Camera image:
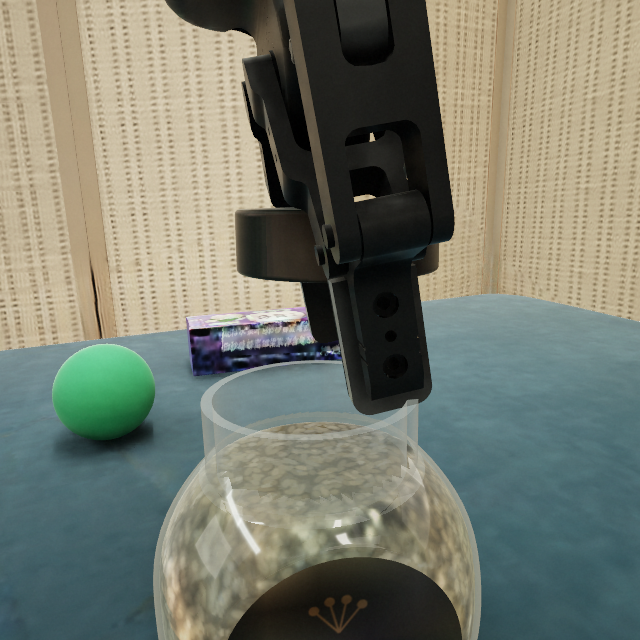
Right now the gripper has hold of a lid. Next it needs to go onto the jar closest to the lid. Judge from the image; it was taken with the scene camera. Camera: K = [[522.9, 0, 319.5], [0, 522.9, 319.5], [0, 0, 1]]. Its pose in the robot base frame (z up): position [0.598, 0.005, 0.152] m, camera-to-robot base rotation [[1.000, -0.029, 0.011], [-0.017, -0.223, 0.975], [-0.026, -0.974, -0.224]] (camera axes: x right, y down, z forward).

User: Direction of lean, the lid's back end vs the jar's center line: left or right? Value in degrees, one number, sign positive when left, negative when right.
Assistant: -0.4

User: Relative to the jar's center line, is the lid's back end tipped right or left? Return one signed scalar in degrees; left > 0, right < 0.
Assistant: -0.4

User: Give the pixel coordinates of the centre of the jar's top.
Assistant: (310, 392)

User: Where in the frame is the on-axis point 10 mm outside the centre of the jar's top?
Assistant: (308, 358)

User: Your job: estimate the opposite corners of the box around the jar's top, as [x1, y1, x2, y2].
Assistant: [200, 360, 418, 440]

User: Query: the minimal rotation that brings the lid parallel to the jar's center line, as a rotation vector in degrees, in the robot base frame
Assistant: [0, 0, 0]

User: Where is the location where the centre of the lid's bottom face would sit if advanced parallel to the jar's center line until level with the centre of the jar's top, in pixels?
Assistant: (338, 357)

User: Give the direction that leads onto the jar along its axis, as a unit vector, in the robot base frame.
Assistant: [0.00, 0.00, -1.00]

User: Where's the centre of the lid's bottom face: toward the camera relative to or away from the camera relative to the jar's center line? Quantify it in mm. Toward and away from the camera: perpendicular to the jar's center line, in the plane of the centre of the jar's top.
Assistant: away, 33 mm

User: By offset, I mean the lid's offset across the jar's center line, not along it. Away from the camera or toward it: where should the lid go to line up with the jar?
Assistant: Toward it

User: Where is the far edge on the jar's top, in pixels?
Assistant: (311, 360)

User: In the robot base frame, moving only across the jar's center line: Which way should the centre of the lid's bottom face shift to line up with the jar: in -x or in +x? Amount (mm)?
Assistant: -x, 10 mm

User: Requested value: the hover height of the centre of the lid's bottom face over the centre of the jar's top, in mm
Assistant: 31 mm

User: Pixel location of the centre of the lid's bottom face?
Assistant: (337, 268)

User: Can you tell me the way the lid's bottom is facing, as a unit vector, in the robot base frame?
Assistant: [-0.01, 0.00, -1.00]

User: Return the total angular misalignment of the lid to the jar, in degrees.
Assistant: 0.5°
